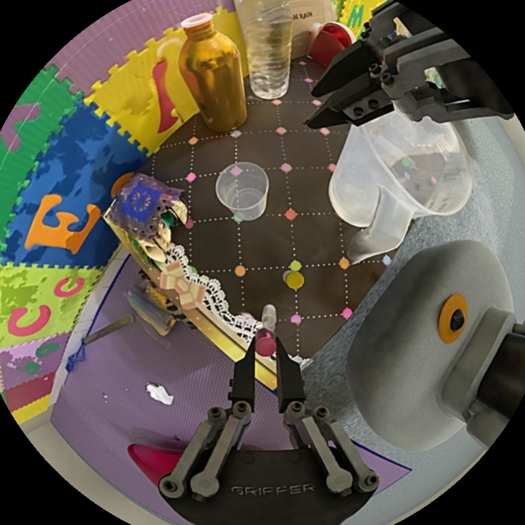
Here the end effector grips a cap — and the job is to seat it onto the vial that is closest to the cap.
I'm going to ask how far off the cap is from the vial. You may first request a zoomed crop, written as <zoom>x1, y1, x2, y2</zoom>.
<zoom>200, 270, 300, 370</zoom>
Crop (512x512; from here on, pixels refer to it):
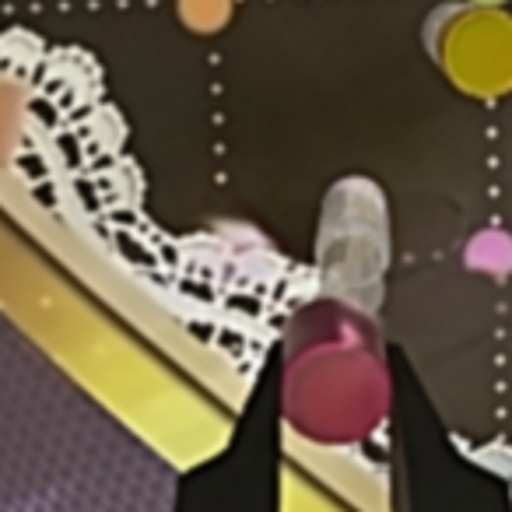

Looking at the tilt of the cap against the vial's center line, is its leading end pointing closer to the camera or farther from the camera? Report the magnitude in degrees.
1° farther

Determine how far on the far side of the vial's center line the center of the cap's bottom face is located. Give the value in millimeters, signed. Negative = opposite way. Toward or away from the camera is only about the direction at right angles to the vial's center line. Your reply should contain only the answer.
1

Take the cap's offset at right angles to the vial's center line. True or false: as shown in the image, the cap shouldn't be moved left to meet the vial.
True

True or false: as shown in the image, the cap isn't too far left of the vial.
False

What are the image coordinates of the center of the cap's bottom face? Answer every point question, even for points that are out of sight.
(329, 344)

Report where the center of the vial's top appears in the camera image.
(351, 291)

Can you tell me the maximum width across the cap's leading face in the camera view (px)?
102

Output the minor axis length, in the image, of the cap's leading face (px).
94

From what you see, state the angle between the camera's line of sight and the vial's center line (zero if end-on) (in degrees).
17

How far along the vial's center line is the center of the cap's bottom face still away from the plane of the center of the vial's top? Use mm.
30 mm

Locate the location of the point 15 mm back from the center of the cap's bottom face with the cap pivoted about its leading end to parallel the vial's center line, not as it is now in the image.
(326, 376)

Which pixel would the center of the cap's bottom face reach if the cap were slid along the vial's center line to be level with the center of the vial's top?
(333, 293)

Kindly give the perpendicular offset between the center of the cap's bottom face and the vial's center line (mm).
3
